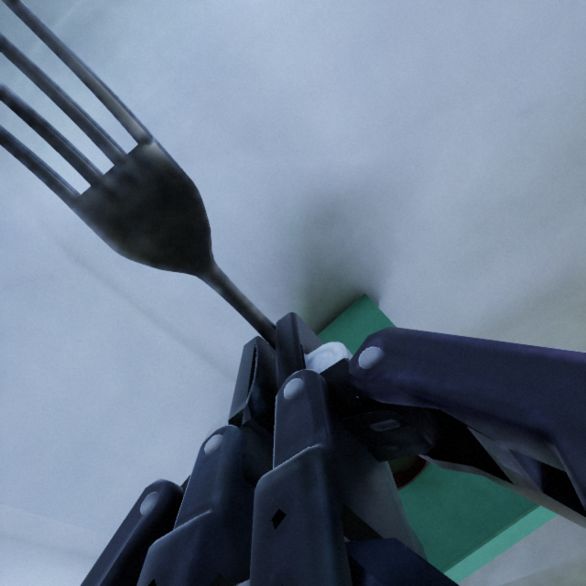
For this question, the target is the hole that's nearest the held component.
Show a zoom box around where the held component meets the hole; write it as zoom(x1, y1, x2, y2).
zoom(380, 420, 480, 520)
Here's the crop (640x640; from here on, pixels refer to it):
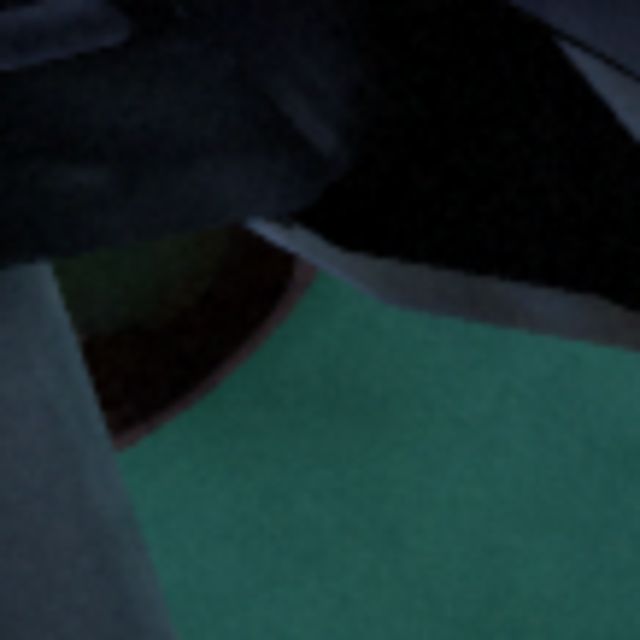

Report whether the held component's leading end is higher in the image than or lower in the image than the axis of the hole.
higher

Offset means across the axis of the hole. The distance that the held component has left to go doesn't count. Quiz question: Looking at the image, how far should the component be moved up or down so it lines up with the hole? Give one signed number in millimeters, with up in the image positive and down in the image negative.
-2.0 mm

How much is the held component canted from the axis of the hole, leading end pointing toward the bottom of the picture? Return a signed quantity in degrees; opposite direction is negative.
7

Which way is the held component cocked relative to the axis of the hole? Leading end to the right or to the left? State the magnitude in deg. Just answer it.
2° left
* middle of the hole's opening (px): (163, 344)
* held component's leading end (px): (184, 302)
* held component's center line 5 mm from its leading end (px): (152, 271)
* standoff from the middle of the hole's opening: 0.8 mm
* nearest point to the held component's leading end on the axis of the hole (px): (158, 341)
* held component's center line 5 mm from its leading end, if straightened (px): (152, 281)
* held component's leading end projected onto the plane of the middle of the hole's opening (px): (189, 306)
